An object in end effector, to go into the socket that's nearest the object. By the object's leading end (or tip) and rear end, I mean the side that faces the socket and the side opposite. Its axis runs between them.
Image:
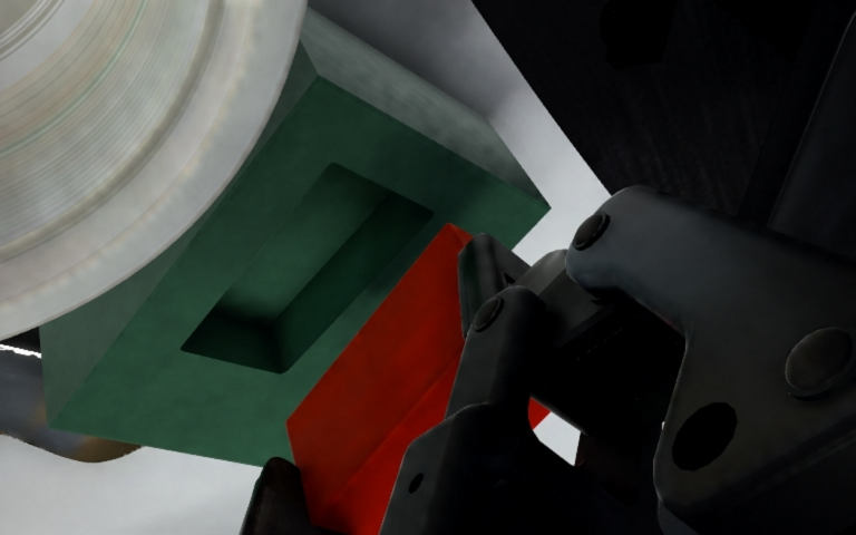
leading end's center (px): [412, 347]
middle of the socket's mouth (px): [307, 281]
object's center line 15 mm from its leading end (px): [434, 394]
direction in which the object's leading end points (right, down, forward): [-0.30, -0.57, 0.77]
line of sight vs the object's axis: 44°
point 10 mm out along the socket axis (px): [319, 310]
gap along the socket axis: 0.0314 m
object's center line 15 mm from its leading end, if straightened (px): [437, 400]
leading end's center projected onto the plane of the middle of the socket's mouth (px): [367, 252]
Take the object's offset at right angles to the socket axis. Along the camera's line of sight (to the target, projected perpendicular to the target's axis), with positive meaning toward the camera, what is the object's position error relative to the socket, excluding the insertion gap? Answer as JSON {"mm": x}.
{"mm": 1.0}
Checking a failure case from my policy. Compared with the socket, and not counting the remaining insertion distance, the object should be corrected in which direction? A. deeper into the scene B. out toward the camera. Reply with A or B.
A
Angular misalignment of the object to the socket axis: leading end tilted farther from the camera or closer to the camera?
farther
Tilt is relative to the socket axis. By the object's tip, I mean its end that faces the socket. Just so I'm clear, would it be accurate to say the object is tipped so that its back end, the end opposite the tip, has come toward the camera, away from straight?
Yes
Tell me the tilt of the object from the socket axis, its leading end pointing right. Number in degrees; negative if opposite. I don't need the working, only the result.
1
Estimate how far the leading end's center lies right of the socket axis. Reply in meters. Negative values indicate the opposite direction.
0.0158
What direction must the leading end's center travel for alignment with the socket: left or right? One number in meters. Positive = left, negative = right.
0.0158
